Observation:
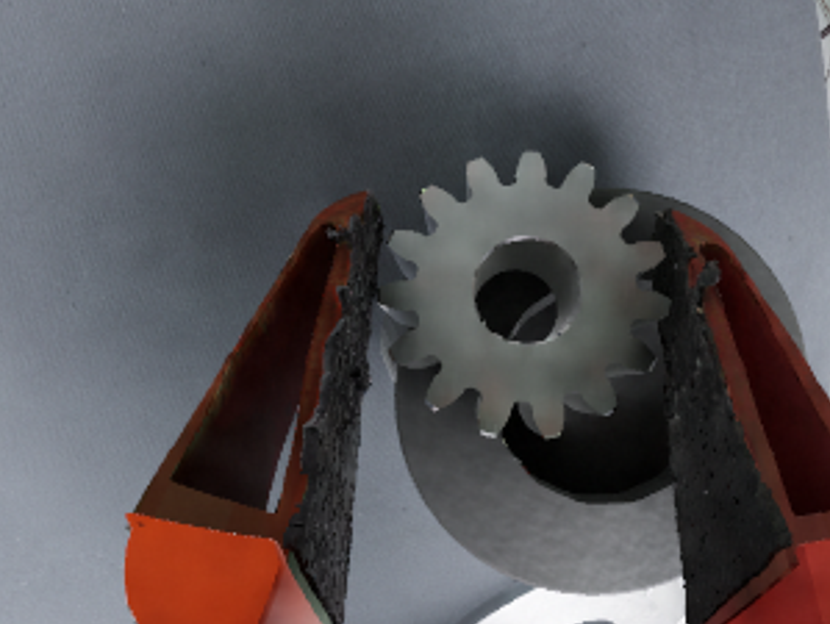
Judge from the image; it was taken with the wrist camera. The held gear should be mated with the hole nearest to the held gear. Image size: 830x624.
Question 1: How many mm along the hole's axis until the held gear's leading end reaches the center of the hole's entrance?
Unclear when looking along the axis: about 0 to 8 mm. A side view would help.
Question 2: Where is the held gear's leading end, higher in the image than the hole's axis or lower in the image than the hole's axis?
higher
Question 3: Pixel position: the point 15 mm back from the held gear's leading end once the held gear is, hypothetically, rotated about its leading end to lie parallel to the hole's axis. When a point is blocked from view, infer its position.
(516, 295)
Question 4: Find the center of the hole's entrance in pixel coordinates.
(612, 388)
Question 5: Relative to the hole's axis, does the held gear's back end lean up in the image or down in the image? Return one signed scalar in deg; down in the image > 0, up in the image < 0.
3
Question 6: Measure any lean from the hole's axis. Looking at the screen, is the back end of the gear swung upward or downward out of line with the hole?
downward
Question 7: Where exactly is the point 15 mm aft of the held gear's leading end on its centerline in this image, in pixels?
(521, 299)
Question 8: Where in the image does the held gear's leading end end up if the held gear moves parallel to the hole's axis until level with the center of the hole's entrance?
(514, 314)
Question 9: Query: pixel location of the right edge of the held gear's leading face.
(631, 305)
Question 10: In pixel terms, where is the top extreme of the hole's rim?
(605, 274)
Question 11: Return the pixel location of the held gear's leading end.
(515, 311)
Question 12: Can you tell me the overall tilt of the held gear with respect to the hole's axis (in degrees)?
4
